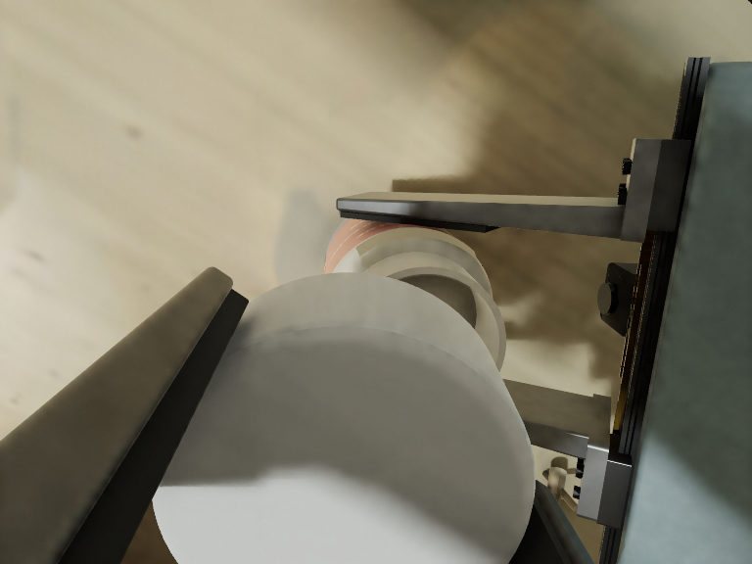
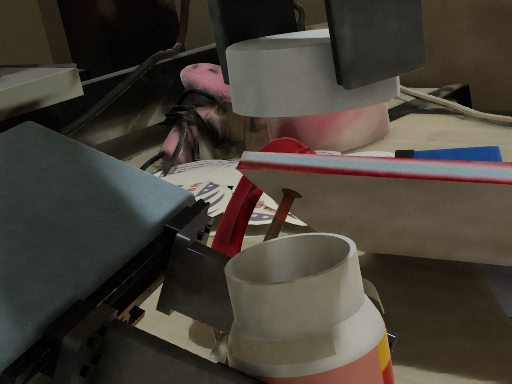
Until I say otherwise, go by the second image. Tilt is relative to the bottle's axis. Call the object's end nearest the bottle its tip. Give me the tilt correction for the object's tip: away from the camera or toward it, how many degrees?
Away from the camera, 2°

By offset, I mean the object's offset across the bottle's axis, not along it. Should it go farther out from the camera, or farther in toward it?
Farther out from the camera, 17.0 mm.

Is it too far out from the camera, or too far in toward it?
Too far in toward the camera, 17.0 mm.

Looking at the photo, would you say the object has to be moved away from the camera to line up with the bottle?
Yes

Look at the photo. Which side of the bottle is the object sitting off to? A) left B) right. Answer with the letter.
B

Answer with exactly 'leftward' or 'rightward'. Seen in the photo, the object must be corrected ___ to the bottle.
leftward

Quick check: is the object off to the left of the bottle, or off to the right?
It's off to the right.

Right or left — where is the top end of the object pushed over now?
It is pushed over to the right.

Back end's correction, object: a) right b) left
b
